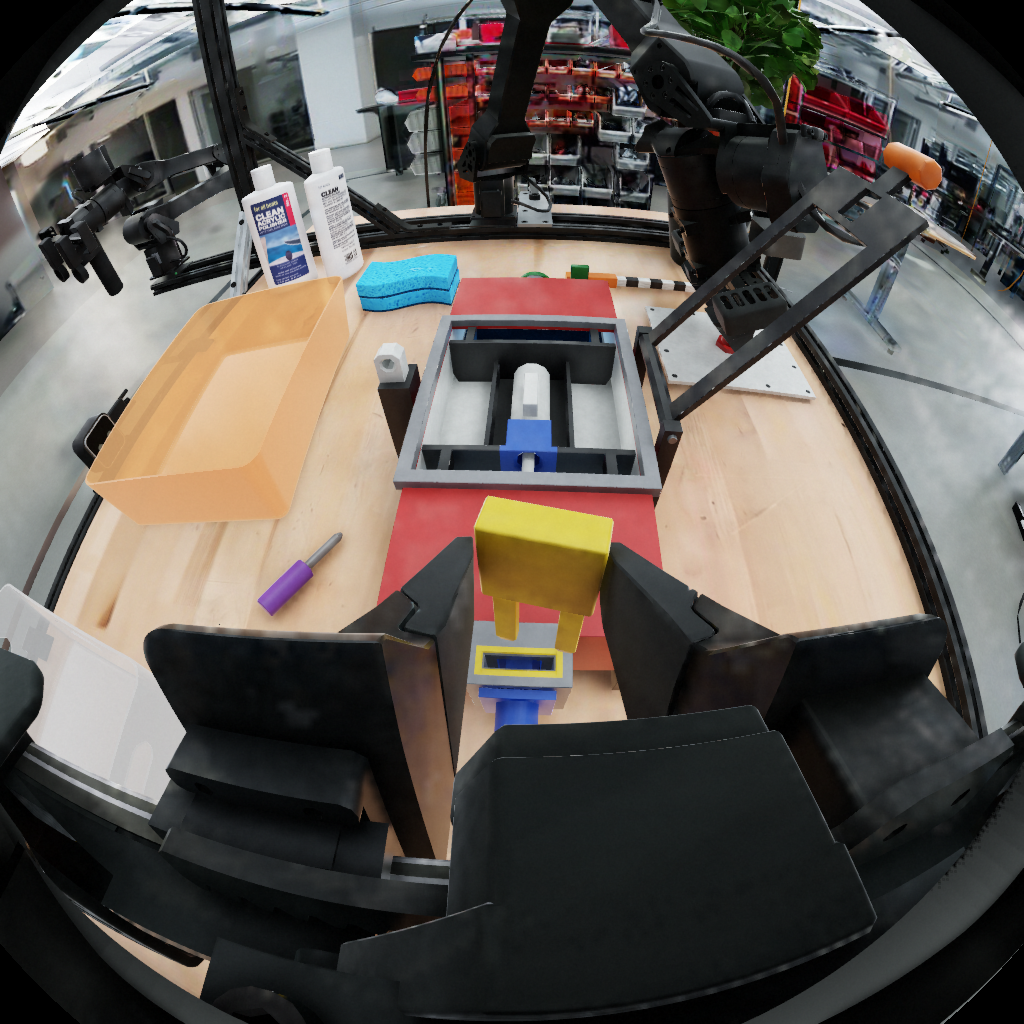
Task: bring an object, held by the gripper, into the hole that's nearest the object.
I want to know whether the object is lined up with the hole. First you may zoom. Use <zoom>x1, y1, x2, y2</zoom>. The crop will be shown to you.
<zoom>380, 450, 660, 730</zoom>
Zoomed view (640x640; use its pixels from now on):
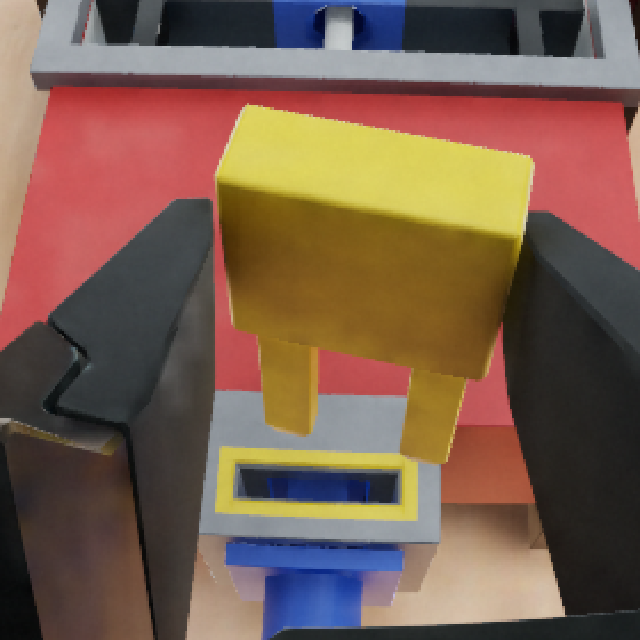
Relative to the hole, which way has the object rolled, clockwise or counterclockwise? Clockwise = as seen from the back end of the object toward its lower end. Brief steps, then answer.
Across its lower end, its midline runs from (274, 425) to (441, 461)
Matched to the hole, that would run from (271, 440) to (442, 446)
So it's rolled about 12° clockwise
Final answer: Clockwise
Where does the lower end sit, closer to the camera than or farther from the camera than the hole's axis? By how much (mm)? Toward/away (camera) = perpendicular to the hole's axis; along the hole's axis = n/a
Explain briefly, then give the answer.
Lower end at (357, 444), hole at (317, 484)
Gap along the axis ≈ 30.0 mm
Pushed straight in, it lands at (352, 500)
Its miss has a component of 15.6 px closer to the camera
Scale that way ≈ 5.59 px/mm
Offset = 15.6 / 5.59 = 2.8 mm
Final answer: 2.8 mm closer
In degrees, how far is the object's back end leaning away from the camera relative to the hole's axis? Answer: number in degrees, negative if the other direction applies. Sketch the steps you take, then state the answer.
Lower end at (357, 444)
50 mm back along its center line: (372, 233)
If it were straight, that would be at (369, 284)
The difference has a component of 53.0 px farther from the camera
At about 8.56 px/mm, that's 53.0 / 8.56 = 6.2 mm
Its back end leans asin(6.2 / 50) = 7° that way, so its lower end points closer to the camera
Final answer: 7
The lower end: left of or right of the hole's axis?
Right
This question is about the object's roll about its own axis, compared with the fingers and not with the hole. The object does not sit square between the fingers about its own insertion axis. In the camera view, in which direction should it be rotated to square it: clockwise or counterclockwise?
Counterclockwise
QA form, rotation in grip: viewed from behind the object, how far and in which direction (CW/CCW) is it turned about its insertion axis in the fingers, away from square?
15° CW
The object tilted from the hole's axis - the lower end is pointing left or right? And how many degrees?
0°
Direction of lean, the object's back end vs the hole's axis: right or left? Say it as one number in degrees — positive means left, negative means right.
0
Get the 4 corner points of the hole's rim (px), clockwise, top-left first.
(235, 461), (402, 468), (401, 505), (232, 498)
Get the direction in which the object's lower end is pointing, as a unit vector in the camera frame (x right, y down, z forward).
[0.01, 0.67, 0.74]
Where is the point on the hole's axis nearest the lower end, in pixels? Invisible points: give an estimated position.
(315, 425)
